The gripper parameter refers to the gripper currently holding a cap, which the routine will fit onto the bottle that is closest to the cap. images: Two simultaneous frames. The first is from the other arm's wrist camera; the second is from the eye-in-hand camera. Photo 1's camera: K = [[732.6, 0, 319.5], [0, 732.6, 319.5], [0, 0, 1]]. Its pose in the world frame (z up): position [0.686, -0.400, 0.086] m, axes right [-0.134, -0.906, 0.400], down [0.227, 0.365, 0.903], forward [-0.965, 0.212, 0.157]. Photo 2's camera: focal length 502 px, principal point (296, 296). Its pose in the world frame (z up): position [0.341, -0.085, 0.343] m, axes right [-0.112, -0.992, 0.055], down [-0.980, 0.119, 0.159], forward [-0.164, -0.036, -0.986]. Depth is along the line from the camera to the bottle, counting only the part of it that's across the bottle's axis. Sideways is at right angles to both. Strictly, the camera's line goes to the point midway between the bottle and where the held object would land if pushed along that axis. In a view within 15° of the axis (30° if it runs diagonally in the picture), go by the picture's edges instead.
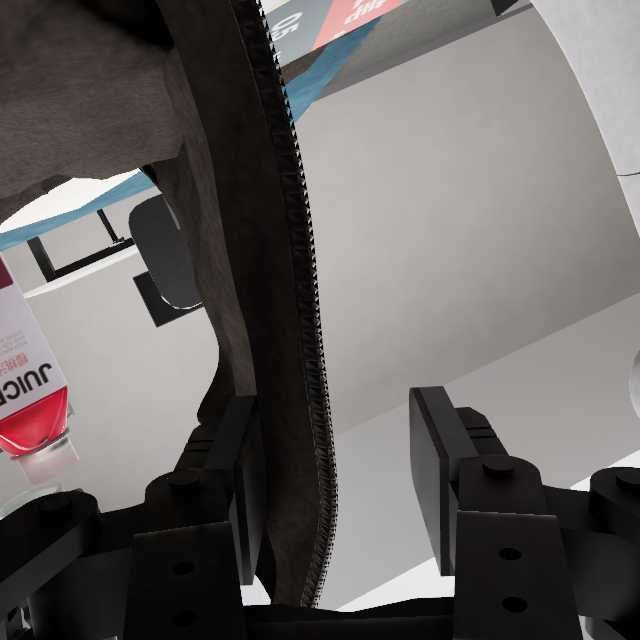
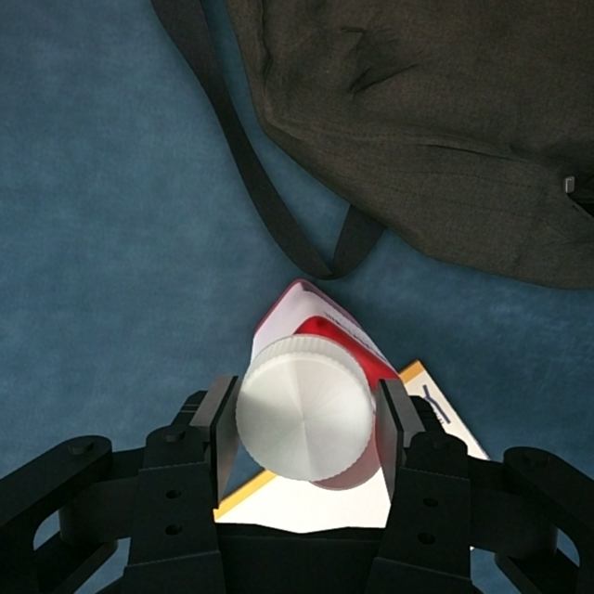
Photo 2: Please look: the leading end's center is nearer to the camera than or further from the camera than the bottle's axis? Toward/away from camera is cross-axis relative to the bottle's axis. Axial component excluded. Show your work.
Photo 2: leading end at (306, 394), bottle at (338, 444)
Photo 1: leading end at (30, 498), bottle at (54, 471)
Let g be the gap along the axis, d the offset away from photo 2's camera, and s the offset to the right in photo 2
s ≈ -6.3 mm
In photo 2 it looks -17.7 mm out along the axis: 0.45 g + 0.89 d + 0.03 s = -17.7
In photo 1 it looks 8.3 mm out along the axis: 0.98 g - 0.13 d + 0.13 s = 8.3
Solving: g = 6.3 mm, d = -22.8 mm
Answer: nearer
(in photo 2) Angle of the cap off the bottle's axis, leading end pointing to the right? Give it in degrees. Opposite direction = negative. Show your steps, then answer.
Leading end at (306, 394)
10 mm back along its center line: (305, 407)
If it were straight, that would be at (308, 406)
The difference has a component of 3.5 px to the left
At about 3.3 px/mm, that's 3.5 / 3.3 = 1.1 mm
Its rear end leans asin(1.1 / 10) = 6° that way, so its leading end points to the right
Answer: 6
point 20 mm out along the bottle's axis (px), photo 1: (68, 497)
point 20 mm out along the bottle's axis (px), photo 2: (347, 474)
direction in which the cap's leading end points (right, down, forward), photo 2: [0.04, -0.20, 0.98]
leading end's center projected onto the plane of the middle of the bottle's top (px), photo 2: (304, 388)
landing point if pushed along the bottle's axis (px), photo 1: (25, 490)
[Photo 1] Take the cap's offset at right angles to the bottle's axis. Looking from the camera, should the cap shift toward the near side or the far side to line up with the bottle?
Far side
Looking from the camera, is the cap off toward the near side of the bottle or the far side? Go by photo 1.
Near side
